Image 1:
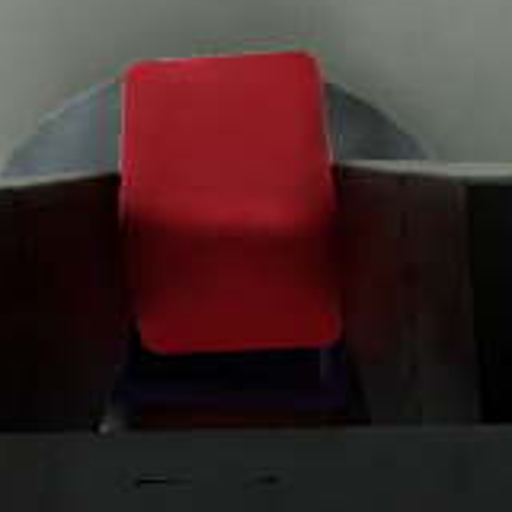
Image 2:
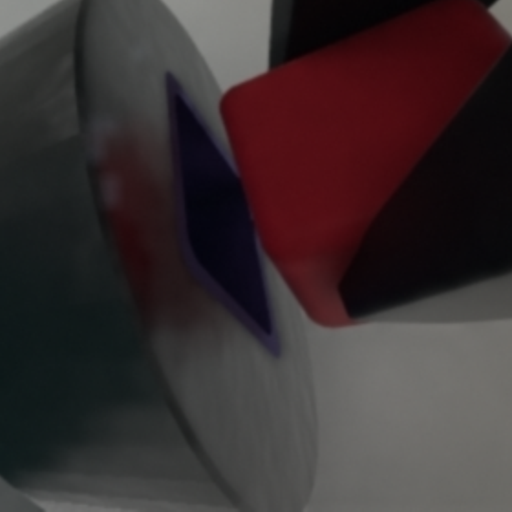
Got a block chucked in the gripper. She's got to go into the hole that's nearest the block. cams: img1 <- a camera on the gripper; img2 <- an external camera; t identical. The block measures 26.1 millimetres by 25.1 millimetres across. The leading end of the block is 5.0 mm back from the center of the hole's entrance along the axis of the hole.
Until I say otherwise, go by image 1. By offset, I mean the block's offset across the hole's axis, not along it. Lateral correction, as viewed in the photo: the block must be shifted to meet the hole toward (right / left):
Left
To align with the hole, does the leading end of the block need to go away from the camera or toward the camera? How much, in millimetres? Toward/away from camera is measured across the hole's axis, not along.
Away, 0.4 mm
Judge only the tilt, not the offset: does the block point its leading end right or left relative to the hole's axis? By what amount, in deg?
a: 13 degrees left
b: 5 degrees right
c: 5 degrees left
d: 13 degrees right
b
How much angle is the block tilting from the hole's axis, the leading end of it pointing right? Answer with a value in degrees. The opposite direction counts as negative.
5
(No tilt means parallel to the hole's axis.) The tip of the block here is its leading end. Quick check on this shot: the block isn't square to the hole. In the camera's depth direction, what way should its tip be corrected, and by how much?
Away from the camera, 3°
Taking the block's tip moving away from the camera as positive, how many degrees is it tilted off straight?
-3°
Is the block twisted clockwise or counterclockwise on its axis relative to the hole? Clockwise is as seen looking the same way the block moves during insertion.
Counterclockwise
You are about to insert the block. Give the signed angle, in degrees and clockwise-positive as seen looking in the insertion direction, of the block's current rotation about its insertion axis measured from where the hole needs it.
-3°
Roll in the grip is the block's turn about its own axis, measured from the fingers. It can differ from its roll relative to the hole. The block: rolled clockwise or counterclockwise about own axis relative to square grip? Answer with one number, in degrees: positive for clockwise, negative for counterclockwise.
-1
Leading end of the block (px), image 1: (237, 262)
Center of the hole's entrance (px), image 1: (223, 278)
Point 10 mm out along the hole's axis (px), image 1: (224, 236)
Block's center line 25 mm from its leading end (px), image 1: (223, 138)
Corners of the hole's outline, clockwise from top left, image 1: (130, 181), (319, 188), (331, 390), (115, 379)
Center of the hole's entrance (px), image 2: (223, 213)
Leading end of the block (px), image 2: (262, 213)
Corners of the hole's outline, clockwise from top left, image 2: (173, 85), (245, 187), (274, 341), (189, 253)
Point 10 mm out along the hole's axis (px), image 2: (303, 192)
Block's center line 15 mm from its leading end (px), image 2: (401, 173)
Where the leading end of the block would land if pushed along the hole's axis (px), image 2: (224, 222)
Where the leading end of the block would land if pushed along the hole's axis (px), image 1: (237, 282)
